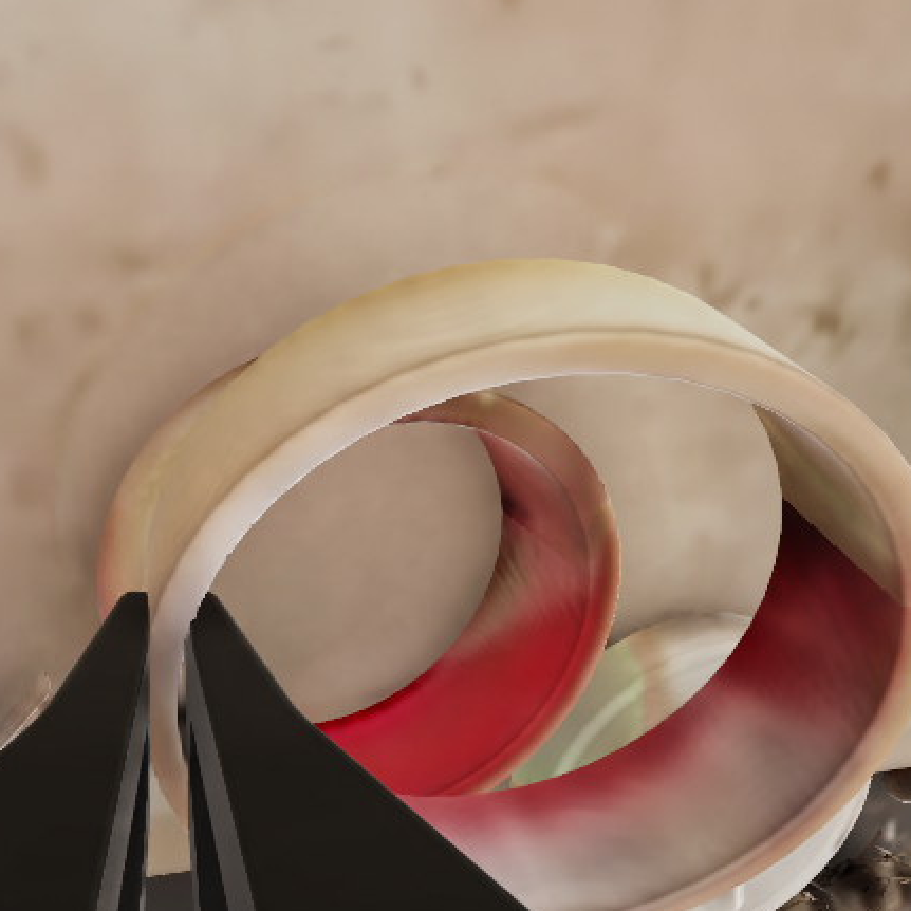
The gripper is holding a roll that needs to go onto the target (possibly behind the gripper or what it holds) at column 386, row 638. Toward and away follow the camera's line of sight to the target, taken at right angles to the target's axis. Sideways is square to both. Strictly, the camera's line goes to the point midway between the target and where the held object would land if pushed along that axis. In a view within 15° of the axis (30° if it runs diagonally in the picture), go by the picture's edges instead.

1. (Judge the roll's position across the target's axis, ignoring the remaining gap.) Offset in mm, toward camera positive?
11.6 mm
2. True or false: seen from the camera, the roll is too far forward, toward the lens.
True
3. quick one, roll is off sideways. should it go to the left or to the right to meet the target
to the left
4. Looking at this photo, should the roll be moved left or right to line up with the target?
It should be moved left.
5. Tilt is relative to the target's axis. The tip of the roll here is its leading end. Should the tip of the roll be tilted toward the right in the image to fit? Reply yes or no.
no
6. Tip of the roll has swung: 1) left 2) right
2
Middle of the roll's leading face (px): [472, 580]
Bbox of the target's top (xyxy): [128, 385, 624, 848]
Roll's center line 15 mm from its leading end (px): [507, 654]
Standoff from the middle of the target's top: 16.2 mm
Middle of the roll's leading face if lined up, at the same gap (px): [437, 701]
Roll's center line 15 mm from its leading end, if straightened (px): [538, 642]
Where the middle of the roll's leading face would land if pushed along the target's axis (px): [415, 527]
